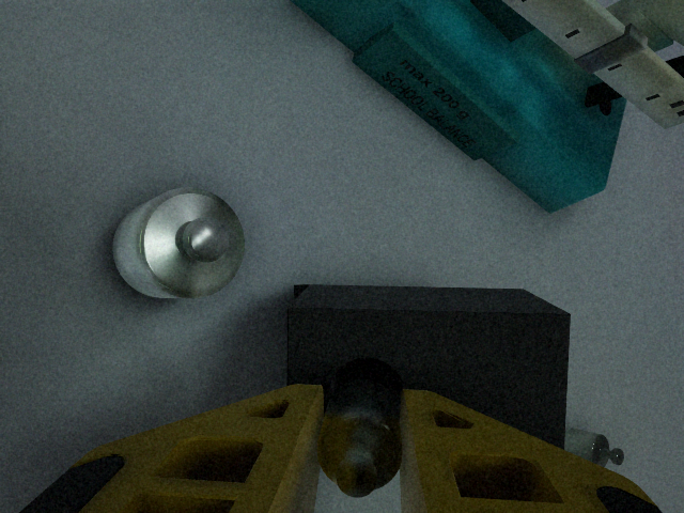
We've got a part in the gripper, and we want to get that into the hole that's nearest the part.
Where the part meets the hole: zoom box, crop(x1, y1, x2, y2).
crop(260, 303, 470, 513)
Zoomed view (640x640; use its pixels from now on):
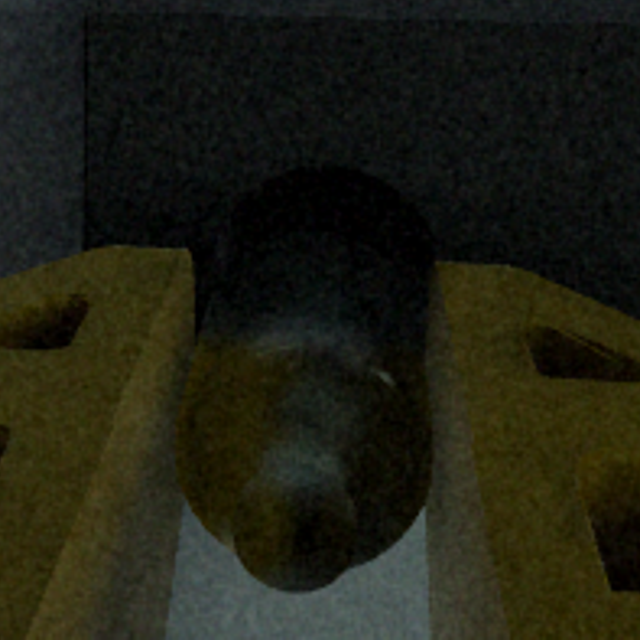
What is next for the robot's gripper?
Swing the part's rear end 5 degrees to the near side, pivoting on its leading end. Move the part 3 mm to the near side. Then guide it straight in.
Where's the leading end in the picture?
[316, 334]
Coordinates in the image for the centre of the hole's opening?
[326, 279]
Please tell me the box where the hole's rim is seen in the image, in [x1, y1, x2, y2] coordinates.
[212, 166, 441, 390]
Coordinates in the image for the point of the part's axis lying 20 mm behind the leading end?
[296, 511]
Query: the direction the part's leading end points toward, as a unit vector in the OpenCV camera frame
[0.09, -0.16, 0.98]
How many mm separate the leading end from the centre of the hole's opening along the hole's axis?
3 mm
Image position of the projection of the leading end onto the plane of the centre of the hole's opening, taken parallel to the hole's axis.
[318, 316]
